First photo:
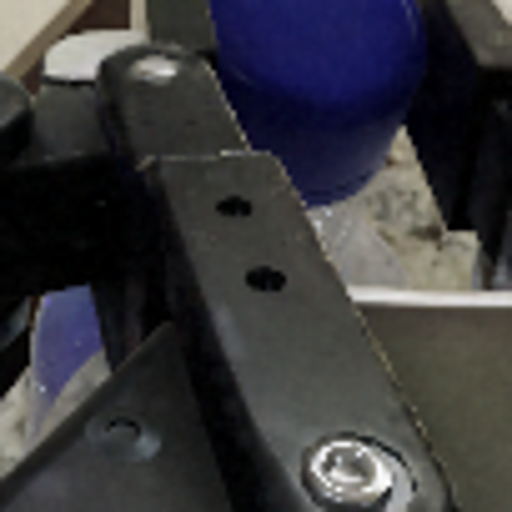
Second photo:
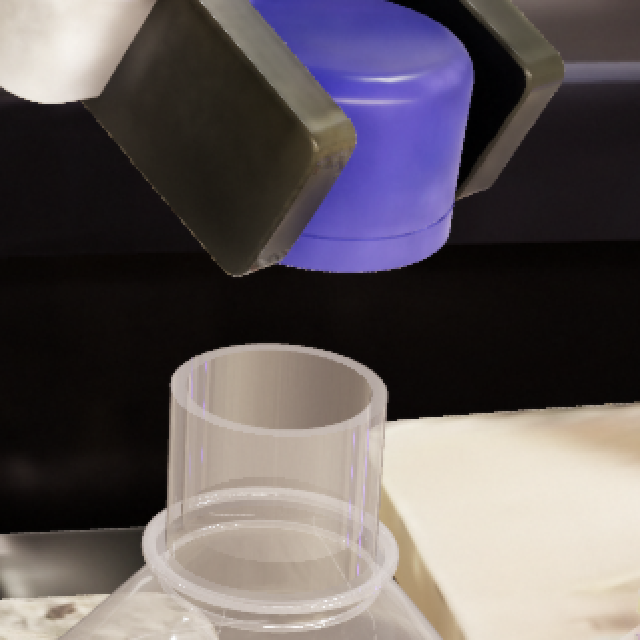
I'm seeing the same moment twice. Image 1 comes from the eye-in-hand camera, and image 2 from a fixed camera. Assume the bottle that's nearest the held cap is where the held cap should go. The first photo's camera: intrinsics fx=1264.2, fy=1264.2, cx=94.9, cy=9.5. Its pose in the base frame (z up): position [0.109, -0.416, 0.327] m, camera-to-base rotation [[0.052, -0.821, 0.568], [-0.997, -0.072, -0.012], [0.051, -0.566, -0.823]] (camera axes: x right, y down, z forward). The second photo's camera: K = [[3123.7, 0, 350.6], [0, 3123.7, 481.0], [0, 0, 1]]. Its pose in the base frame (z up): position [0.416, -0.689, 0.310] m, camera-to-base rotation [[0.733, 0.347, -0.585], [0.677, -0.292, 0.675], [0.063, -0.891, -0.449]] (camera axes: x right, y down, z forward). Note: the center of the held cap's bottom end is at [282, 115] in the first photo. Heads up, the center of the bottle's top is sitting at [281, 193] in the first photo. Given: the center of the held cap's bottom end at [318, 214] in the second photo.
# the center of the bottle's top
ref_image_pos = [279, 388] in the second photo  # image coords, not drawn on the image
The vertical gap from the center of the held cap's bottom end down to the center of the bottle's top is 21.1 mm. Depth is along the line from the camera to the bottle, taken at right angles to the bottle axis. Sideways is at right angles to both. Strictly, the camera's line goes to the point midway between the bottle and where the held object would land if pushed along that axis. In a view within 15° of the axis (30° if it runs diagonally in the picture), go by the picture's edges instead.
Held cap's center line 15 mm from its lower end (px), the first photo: [301, 48]
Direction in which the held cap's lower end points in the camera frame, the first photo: [-0.05, 0.63, 0.78]
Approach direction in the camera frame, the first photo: [-0.05, 0.57, 0.82]
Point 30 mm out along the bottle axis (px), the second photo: [293, 145]
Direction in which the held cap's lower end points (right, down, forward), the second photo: [-0.12, 0.86, 0.49]
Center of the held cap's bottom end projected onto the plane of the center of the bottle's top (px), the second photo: [307, 383]
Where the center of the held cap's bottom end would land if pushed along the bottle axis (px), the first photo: [257, 185]
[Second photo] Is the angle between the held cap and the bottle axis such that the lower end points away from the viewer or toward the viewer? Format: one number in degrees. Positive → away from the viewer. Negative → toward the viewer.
3
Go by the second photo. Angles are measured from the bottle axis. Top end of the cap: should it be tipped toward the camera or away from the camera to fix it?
away
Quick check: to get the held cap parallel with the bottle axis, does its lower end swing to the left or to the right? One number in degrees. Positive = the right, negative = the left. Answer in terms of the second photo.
3
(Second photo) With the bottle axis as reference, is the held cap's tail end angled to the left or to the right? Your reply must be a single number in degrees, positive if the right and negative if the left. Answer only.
3
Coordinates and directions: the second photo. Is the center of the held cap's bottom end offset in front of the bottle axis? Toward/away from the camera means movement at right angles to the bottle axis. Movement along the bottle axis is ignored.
No
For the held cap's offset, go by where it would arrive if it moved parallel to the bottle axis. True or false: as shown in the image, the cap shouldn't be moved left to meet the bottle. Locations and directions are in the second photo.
False
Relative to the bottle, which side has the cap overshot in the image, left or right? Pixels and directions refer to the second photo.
Right
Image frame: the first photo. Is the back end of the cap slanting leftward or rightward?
It slants leftward.
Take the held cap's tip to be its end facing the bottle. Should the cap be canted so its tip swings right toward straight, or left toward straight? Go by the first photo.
Left
